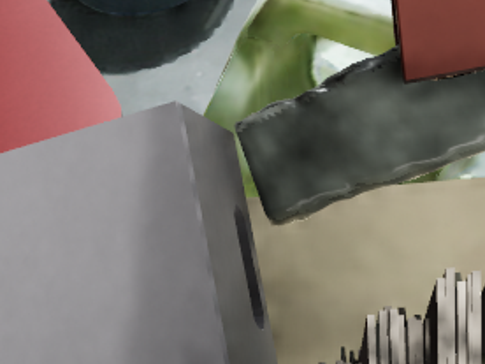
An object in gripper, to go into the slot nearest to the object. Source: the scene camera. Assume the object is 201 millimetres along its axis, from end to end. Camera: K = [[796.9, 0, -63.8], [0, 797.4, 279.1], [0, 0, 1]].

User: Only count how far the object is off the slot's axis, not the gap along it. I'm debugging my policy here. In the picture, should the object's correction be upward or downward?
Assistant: Downward
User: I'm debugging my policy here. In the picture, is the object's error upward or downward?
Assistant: Upward
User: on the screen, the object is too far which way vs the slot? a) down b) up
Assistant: b
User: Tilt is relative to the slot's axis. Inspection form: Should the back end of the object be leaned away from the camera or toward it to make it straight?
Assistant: The back end should be leaned 5° toward the camera.
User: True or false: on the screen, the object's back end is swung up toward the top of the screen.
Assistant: True
